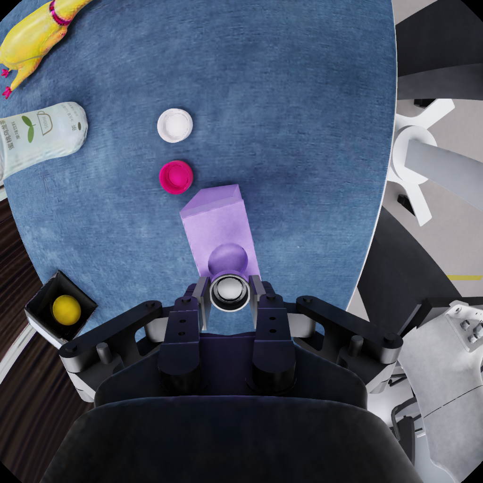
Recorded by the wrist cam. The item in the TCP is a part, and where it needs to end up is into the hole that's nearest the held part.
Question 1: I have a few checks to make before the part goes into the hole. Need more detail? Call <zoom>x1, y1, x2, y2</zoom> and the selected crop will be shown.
<zoom>160, 190, 300, 330</zoom>
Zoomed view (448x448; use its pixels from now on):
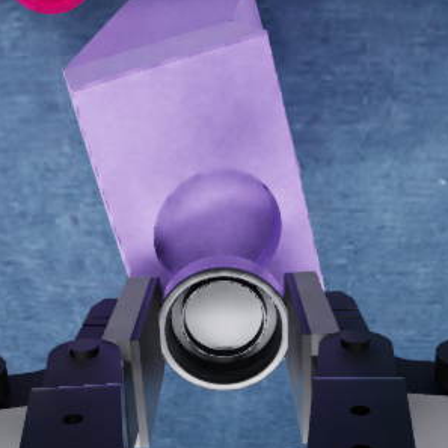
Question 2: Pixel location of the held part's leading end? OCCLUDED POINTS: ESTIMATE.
(223, 313)
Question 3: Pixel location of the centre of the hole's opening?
(219, 232)
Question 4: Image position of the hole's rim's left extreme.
(153, 240)
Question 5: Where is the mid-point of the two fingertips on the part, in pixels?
(223, 327)
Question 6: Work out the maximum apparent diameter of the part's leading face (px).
128
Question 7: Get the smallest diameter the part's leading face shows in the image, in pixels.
117
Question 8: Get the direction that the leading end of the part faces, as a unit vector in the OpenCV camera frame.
[-0.05, -0.18, 0.98]
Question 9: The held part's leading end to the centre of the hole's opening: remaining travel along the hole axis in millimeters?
5 mm
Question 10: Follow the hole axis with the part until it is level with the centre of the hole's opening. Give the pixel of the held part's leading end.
(218, 304)
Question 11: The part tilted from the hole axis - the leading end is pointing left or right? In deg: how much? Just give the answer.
15.6° right
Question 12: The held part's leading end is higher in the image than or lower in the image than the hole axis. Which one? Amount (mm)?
18 mm lower
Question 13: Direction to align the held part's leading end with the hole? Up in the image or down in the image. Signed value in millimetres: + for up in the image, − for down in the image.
+18
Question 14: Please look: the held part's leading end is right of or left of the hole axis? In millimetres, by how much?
1 mm left
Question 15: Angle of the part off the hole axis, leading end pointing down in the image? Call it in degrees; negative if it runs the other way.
+4.8
